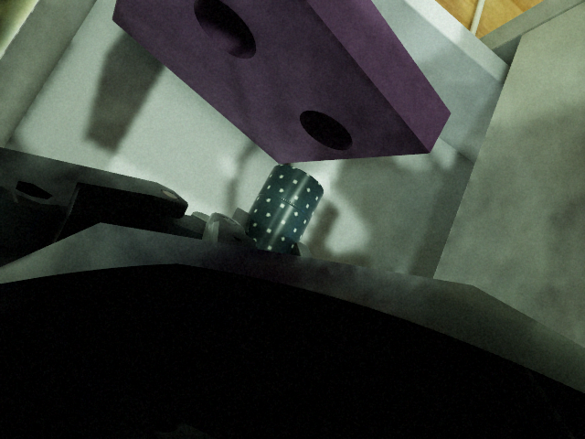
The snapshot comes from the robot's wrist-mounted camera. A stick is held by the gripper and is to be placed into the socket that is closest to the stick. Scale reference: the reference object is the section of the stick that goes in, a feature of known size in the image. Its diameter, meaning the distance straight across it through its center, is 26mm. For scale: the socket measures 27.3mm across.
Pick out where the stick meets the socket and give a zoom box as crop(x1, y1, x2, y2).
crop(200, 80, 400, 280)
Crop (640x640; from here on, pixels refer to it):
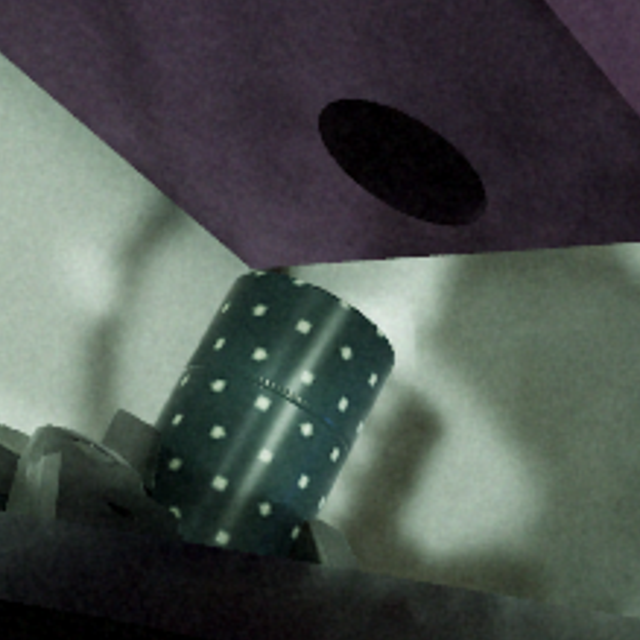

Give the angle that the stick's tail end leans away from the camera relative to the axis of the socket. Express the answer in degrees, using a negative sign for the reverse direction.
-4

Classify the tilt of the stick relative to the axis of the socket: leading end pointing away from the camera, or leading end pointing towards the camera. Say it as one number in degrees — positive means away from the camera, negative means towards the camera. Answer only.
+4

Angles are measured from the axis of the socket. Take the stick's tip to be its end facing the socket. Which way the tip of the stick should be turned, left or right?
It should be turned to the right.

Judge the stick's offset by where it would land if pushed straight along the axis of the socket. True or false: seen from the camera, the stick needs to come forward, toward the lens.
True

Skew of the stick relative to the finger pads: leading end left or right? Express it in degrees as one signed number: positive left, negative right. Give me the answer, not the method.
+1
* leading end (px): (314, 322)
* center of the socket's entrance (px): (401, 165)
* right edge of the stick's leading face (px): (394, 365)
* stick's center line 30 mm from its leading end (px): (219, 506)

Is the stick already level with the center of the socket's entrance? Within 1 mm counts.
no
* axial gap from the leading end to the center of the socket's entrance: 24.9 mm
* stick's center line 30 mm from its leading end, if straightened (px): (205, 500)
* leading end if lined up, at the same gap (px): (313, 307)
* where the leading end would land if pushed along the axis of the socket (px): (399, 184)
